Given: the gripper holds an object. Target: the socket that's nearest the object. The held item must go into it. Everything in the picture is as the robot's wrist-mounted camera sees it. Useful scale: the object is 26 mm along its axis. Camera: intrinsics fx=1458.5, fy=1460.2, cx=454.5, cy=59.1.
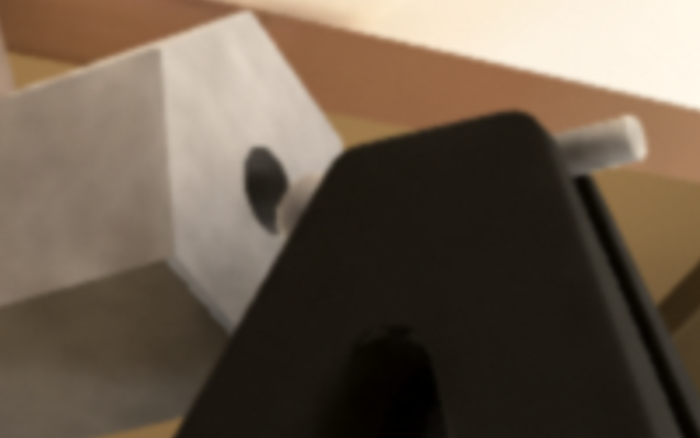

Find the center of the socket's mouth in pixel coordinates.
(269, 190)
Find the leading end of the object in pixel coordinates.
(290, 223)
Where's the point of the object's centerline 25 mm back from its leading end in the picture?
(624, 143)
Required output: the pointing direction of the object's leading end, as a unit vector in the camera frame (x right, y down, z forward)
[-0.86, 0.24, 0.44]
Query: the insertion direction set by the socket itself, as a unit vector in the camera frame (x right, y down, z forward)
[-0.90, 0.28, 0.34]
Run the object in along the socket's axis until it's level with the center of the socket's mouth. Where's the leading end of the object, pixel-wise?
(250, 234)
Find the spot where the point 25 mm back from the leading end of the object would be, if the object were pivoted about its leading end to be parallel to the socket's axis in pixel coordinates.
(633, 125)
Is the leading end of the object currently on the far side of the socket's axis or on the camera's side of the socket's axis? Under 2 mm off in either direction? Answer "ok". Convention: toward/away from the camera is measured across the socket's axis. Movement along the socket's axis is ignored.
camera's side
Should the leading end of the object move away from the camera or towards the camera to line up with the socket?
away
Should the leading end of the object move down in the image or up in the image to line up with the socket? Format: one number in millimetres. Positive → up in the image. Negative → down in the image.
3
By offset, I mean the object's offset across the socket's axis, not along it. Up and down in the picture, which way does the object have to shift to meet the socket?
Up
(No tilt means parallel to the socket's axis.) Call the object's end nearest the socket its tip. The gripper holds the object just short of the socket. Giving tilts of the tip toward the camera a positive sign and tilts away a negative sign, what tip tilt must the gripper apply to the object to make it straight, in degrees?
+6.2°
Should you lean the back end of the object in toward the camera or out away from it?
away
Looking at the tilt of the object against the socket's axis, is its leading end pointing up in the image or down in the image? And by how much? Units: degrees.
up, 1.9°
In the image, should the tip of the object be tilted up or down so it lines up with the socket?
down
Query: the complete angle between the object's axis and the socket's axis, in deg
6.4°
